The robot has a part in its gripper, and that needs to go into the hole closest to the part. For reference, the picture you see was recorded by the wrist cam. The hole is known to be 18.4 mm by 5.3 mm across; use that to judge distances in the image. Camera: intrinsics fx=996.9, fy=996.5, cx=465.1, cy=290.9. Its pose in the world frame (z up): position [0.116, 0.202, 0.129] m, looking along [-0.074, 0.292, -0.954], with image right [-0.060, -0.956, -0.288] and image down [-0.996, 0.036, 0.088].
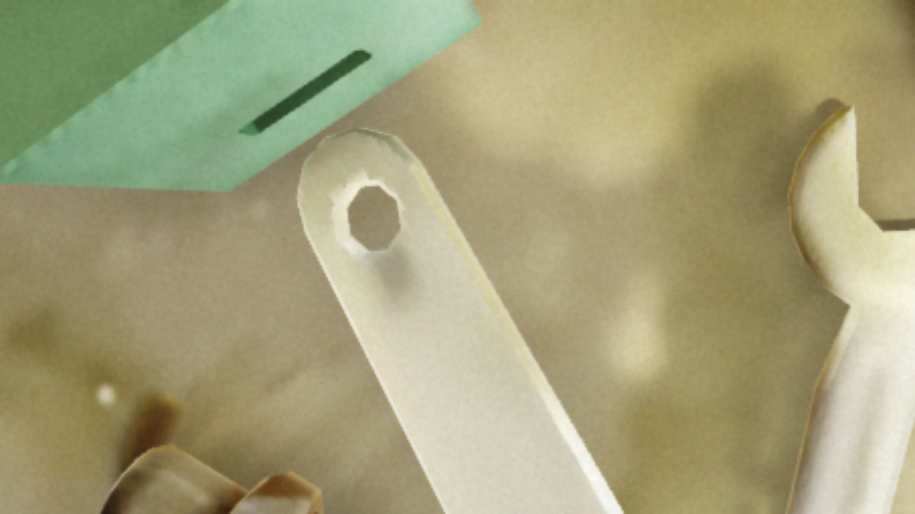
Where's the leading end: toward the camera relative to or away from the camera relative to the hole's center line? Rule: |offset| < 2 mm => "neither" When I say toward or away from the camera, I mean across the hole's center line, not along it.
Toward
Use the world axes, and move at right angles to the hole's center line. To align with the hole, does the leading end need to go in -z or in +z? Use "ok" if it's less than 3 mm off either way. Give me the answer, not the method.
-z
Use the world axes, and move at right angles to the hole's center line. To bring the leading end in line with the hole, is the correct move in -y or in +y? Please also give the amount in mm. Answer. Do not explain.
+y, 4 mm
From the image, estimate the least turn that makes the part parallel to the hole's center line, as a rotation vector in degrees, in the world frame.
[0, 0, 1]
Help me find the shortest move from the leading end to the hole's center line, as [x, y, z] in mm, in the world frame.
[-1.9, 3.7, -11.3]
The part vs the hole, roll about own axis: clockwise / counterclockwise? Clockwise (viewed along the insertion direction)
Counterclockwise
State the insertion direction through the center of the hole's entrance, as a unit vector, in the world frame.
[0.89, 0.45, 0.00]
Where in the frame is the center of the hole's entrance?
(305, 94)
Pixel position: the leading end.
(329, 137)
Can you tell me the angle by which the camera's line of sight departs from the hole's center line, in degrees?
72°
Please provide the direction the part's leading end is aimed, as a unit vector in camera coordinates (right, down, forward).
[-0.47, -0.88, 0.07]
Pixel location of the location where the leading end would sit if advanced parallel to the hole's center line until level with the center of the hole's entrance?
(288, 62)
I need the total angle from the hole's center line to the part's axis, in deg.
1°
